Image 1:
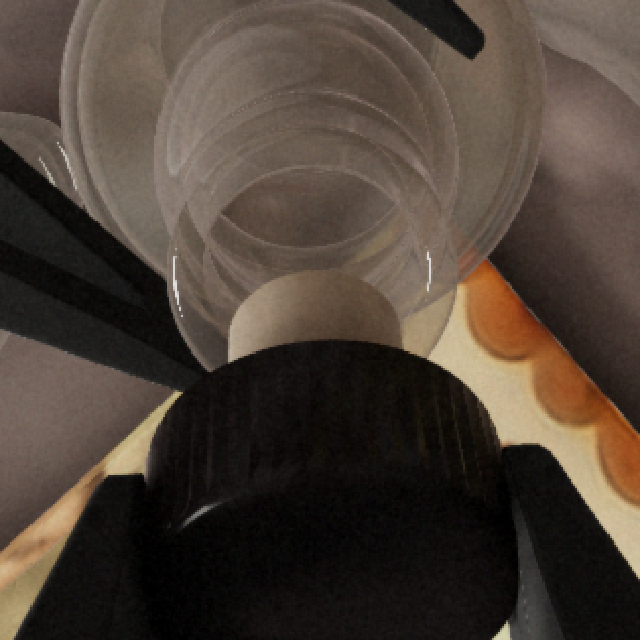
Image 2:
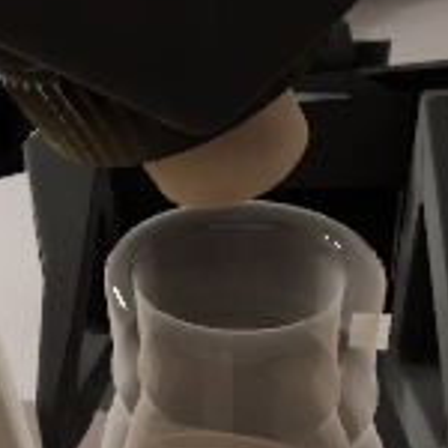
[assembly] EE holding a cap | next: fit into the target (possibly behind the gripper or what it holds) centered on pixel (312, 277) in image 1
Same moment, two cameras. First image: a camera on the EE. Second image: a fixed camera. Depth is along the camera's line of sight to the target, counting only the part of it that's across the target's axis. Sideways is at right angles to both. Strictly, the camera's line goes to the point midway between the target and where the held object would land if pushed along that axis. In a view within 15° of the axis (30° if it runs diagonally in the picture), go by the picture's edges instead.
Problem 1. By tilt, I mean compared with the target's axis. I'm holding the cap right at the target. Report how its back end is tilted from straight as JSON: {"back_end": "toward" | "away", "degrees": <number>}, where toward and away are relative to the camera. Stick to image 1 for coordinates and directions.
{"back_end": "away", "degrees": 24}
